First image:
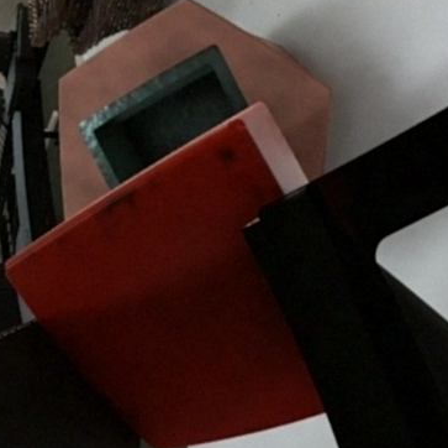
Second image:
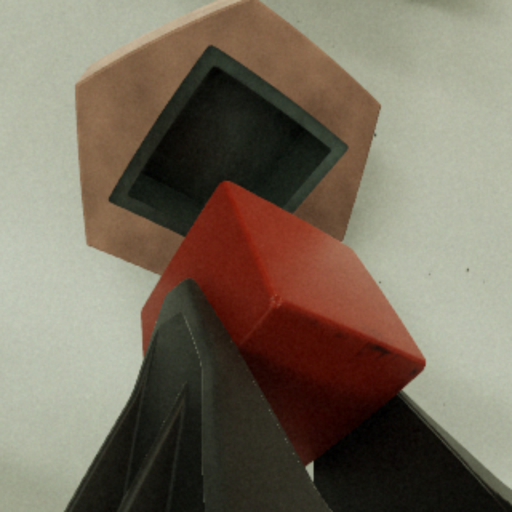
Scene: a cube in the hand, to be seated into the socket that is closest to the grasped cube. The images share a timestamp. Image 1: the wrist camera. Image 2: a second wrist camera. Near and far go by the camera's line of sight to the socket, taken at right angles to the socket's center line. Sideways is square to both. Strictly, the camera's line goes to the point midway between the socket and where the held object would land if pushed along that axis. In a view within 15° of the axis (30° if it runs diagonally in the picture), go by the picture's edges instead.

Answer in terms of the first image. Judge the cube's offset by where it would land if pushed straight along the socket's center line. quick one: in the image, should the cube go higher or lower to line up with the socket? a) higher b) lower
a

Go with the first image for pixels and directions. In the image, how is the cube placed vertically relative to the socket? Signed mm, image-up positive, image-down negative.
-12 mm

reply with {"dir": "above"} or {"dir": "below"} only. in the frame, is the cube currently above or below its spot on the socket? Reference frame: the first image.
{"dir": "below"}

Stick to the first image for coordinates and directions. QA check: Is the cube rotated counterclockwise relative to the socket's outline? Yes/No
Yes

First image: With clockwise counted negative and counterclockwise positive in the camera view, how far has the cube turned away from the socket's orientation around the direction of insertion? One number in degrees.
+4°

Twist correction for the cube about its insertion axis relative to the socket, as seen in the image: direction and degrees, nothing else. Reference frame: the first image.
clockwise 4°

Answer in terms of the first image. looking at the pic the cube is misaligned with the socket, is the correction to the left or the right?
to the left
